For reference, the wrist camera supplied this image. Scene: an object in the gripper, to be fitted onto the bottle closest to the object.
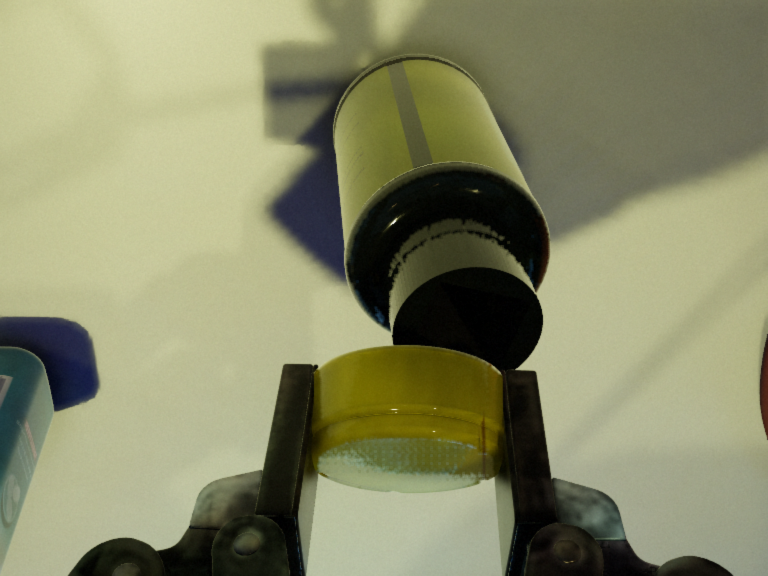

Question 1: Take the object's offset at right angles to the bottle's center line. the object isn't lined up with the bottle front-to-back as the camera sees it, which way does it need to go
forward, toward the camera

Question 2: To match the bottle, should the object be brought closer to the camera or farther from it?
Closer

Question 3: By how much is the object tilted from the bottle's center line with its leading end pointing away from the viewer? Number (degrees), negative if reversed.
-25

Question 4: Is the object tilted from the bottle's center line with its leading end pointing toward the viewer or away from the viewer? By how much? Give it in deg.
toward, 25°

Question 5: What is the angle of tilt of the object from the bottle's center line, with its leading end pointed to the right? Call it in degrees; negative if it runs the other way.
11

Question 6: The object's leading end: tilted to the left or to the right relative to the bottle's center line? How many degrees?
right, 11°
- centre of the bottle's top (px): [467, 330]
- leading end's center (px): [407, 386]
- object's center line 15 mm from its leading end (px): [406, 457]
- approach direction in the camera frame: [-0.09, -0.57, 0.82]
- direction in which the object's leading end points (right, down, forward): [0.02, -0.87, 0.49]
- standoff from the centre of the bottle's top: 10.4 mm
